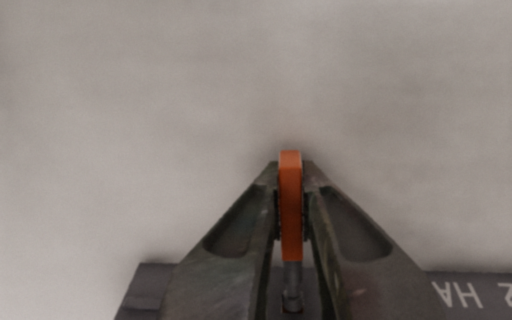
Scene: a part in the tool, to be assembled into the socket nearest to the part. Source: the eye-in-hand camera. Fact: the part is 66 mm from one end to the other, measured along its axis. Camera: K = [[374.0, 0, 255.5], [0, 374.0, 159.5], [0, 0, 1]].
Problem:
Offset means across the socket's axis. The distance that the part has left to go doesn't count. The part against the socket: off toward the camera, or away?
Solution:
toward the camera
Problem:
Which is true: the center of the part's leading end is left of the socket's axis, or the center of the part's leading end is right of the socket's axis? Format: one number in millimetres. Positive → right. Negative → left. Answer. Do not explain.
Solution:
0.4
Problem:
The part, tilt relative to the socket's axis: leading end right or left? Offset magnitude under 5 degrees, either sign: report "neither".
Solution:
neither
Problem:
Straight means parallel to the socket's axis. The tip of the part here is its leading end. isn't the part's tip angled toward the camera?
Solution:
yes
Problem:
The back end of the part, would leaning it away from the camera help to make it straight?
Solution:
No
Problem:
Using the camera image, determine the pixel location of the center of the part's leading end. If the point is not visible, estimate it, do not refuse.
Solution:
(293, 306)
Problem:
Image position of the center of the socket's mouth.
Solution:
(292, 303)
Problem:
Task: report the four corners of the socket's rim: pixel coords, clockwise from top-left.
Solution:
(281, 294), (303, 295), (303, 313), (281, 312)
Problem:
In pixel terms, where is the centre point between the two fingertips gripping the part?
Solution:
(290, 170)
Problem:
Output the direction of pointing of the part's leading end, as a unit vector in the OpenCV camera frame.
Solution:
[0.05, 0.94, 0.33]
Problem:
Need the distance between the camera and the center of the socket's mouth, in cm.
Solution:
17.5 cm
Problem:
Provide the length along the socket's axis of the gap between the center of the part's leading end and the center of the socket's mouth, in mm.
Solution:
3.7
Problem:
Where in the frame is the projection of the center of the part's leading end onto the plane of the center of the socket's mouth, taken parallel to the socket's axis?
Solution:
(293, 312)
